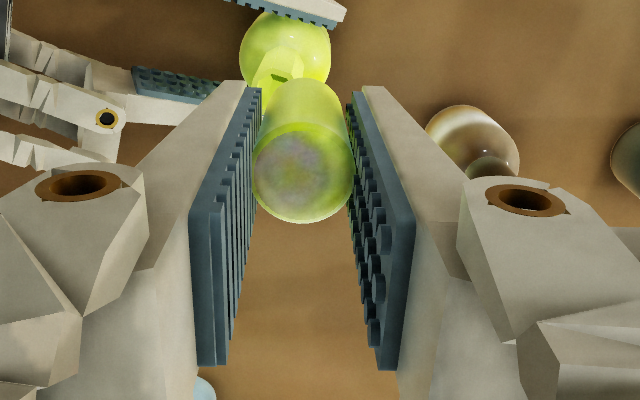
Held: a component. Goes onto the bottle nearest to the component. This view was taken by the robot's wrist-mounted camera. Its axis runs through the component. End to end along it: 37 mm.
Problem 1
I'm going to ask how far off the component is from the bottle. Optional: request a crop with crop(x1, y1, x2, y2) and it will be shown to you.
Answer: crop(210, 20, 400, 210)
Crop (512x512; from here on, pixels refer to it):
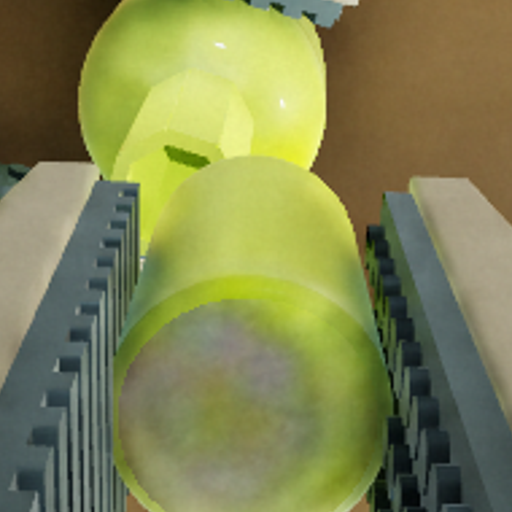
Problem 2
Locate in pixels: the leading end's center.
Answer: (253, 254)
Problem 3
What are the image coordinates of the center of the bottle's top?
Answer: (173, 198)
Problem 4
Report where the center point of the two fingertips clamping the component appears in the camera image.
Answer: (250, 323)
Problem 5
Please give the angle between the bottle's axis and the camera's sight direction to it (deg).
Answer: 15 degrees
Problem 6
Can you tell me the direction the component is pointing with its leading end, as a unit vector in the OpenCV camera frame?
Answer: [-0.02, -0.42, 0.91]
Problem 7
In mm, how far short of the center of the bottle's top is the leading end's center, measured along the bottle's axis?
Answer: Unclear when looking along the axis: roughly 12 to 26 mm. A look from the side would help.
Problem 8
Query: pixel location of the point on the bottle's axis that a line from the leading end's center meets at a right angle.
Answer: (158, 249)
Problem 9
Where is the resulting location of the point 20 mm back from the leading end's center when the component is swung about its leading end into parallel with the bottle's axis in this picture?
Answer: (247, 336)
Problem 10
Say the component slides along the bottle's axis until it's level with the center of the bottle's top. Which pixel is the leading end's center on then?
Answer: (258, 203)
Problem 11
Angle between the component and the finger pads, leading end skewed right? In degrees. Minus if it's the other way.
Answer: 0
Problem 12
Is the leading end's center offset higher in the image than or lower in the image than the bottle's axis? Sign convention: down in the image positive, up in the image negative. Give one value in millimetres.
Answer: 0
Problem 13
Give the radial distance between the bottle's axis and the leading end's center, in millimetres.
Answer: 8 mm
